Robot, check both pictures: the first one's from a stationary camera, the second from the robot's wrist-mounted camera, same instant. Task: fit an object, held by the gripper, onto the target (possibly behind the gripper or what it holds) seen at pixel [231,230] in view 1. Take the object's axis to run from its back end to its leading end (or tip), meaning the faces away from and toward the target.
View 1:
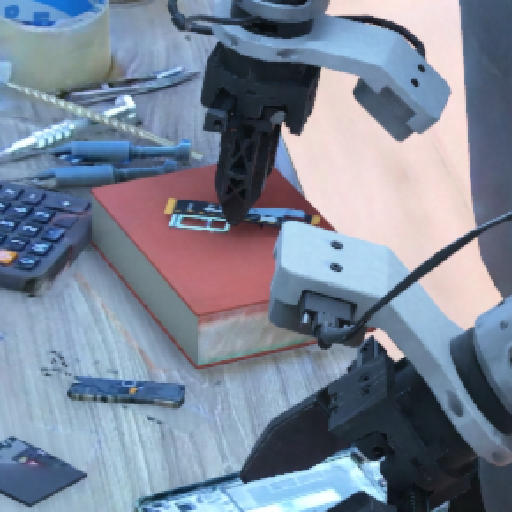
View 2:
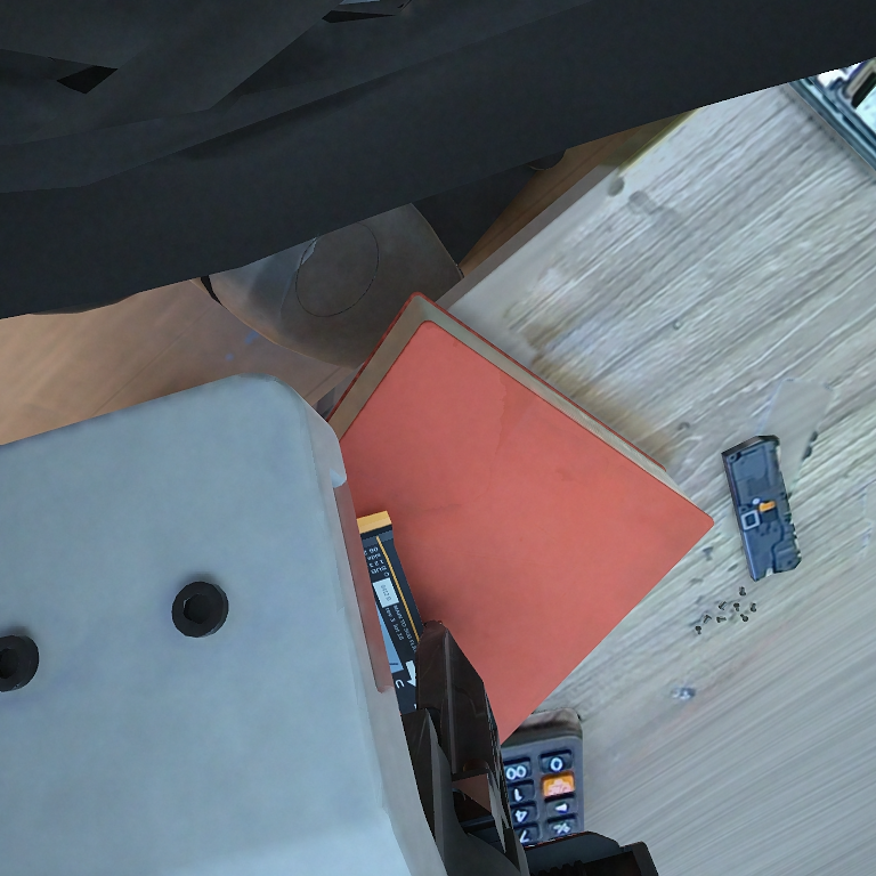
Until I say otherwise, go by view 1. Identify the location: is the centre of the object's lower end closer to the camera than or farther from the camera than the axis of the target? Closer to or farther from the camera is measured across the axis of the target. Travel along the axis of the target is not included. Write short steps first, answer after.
View 1: leading end at [240, 217], target at [231, 230]
View 2: leading end at [397, 630], target at [428, 619]
Let g be the gap along the axis, d the offset away from view 1's camera, and s the offset to the right in view 1
s ≈ 5.1 mm
In view 1 it looks 8.1 mm out along the axis: 0.87 g + 0.49 d = 8.1
In view 2 it looks -10.1 mm across the axis (right is positive): -0.92 d - 0.39 s = -10.1
Solving: g = 4.3 mm, d = 8.8 mm
=> Farther
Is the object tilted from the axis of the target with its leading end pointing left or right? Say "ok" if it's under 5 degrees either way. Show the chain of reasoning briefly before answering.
Leading end at [240, 217]
10 mm back along its center line: [241, 202]
If it were straight, that would be at [241, 202]
The difference has a component of 0.2 px right
At about 1.68 px/mm, that's 0.2 / 1.68 = 0.1 mm
Its back end leans asin(0.1 / 10) = 1° that way, so its leading end points left
=> ok
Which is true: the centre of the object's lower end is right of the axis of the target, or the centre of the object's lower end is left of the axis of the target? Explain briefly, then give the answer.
Leading end at [240, 217], target at [231, 230]
Gap along the axis ≈ 4.3 mm
Pushed straight on, it lands at [240, 223]
Its miss has a component of 8.6 px right
Scale that way ≈ 1.68 px/mm
Offset = 8.6 / 1.68 = 5.1 mm
=> Right
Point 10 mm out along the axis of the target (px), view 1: [232, 216]
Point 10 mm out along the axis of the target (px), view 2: [431, 641]
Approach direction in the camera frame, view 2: [-0.11, -0.42, 0.90]
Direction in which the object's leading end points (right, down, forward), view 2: [-0.10, -0.41, 0.90]
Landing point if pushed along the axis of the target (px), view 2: [396, 621]
